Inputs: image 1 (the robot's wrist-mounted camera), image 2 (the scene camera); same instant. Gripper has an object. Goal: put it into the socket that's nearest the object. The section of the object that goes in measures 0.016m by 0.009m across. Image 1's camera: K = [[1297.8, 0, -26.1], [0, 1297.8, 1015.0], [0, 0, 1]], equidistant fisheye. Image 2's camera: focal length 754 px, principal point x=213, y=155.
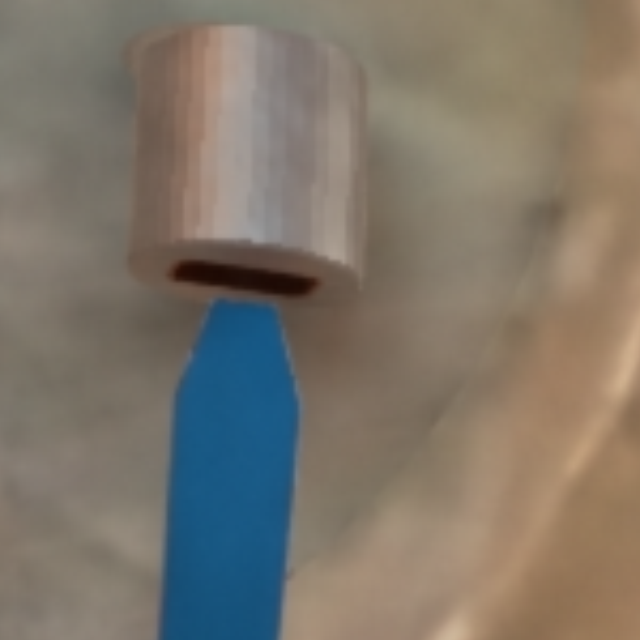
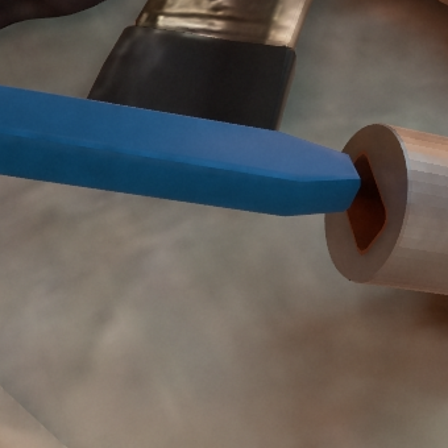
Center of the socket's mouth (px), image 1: x=244, y=278
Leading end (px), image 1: x=243, y=305
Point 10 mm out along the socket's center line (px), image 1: x=239, y=351
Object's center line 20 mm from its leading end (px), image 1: x=233, y=458
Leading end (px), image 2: x=348, y=183
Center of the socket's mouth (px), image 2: x=362, y=201
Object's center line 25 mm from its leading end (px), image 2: x=219, y=163
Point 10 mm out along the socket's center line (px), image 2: x=314, y=193
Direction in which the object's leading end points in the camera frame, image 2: [0.94, 0.15, 0.30]
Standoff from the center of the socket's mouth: 0.46 cm
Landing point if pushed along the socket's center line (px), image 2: x=370, y=187
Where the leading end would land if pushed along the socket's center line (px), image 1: x=245, y=271
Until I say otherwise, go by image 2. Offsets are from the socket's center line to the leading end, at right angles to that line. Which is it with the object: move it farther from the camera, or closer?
Move it farther from the camera, 1.9 mm.
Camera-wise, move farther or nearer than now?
Farther
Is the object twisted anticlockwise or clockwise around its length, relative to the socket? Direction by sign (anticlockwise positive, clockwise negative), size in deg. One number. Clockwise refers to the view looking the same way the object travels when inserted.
+9
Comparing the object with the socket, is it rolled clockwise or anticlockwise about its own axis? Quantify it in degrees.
Anticlockwise, 9°
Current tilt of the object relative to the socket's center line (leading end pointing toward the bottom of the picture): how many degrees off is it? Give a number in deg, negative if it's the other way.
-1
